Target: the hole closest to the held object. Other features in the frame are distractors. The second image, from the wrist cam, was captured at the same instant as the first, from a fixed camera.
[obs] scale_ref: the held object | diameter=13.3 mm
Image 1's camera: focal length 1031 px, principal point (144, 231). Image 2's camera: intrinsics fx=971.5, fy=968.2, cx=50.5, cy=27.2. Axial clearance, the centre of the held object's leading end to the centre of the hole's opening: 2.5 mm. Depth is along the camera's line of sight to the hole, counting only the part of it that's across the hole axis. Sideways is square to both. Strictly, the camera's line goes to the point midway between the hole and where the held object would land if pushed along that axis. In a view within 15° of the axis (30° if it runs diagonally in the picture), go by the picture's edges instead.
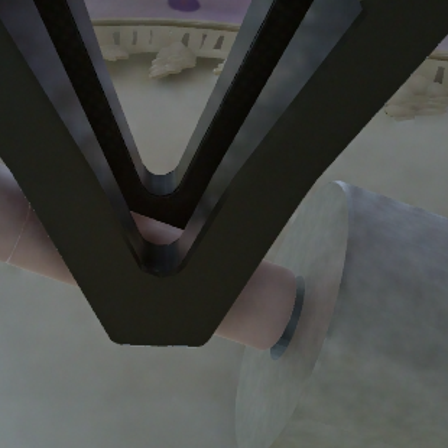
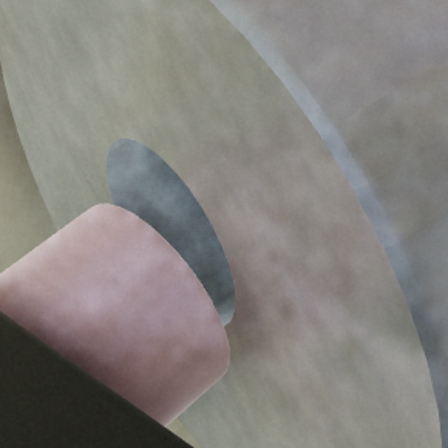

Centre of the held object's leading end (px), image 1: (277, 310)
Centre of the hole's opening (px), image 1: (287, 317)
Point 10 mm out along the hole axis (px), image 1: (227, 298)
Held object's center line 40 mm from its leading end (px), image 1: (32, 224)
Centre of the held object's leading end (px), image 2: (159, 285)
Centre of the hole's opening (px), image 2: (166, 232)
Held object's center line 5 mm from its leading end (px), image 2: (101, 332)
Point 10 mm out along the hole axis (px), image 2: (39, 306)
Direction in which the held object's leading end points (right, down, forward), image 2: [0.78, -0.48, 0.40]
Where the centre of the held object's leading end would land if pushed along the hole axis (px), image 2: (189, 267)
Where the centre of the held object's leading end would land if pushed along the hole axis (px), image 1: (292, 315)
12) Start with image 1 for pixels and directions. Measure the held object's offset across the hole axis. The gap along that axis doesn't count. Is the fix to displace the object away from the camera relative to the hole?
Yes
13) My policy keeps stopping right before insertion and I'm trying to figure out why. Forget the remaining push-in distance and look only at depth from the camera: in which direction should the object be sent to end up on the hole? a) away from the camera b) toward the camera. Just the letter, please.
a
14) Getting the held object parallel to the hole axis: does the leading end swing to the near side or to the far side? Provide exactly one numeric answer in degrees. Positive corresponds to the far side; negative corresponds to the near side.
-7
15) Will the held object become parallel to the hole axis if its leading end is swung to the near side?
Yes
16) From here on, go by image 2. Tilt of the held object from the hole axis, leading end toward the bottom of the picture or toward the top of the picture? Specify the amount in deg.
Up, 7°
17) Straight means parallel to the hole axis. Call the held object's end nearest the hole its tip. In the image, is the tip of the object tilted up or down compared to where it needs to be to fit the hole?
up
